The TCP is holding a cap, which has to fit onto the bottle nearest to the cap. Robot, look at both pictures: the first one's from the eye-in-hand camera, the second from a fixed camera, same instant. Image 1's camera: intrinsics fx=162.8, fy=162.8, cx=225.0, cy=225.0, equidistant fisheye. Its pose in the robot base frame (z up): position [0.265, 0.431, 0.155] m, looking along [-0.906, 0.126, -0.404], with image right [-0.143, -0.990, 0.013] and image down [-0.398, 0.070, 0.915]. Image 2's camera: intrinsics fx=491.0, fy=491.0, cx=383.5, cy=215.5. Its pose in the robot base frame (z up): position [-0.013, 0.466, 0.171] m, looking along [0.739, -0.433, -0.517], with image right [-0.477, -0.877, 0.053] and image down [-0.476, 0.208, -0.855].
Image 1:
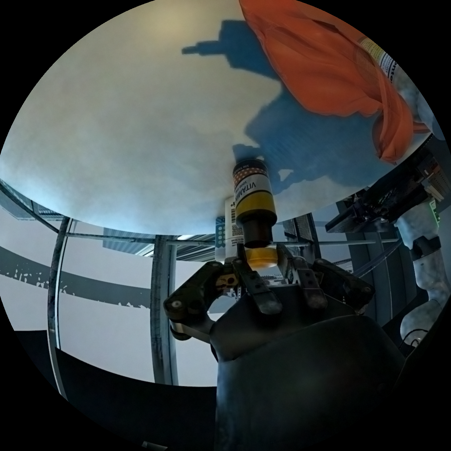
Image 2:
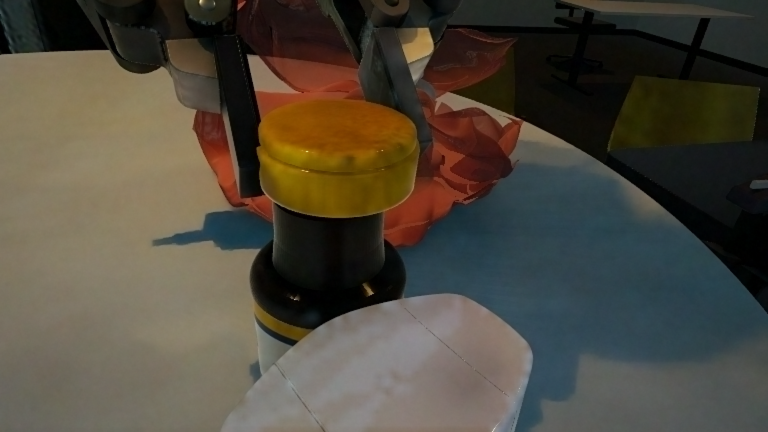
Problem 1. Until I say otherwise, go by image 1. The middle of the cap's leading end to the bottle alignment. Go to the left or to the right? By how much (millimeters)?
0.5 mm right

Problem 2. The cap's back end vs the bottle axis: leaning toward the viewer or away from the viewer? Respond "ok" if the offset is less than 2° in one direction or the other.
ok

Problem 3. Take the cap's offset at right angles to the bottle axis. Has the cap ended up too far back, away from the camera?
Yes

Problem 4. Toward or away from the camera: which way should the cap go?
Toward the camera
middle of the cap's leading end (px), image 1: (258, 252)
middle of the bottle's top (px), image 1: (258, 244)
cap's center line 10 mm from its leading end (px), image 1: (259, 261)
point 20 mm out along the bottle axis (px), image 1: (260, 263)
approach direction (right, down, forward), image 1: [-0.01, -0.91, 0.40]
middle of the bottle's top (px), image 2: (329, 191)
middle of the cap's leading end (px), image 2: (338, 177)
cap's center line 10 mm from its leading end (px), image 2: (338, 142)
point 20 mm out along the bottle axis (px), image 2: (328, 123)
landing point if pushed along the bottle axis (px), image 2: (338, 201)
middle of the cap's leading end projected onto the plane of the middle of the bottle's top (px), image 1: (258, 246)
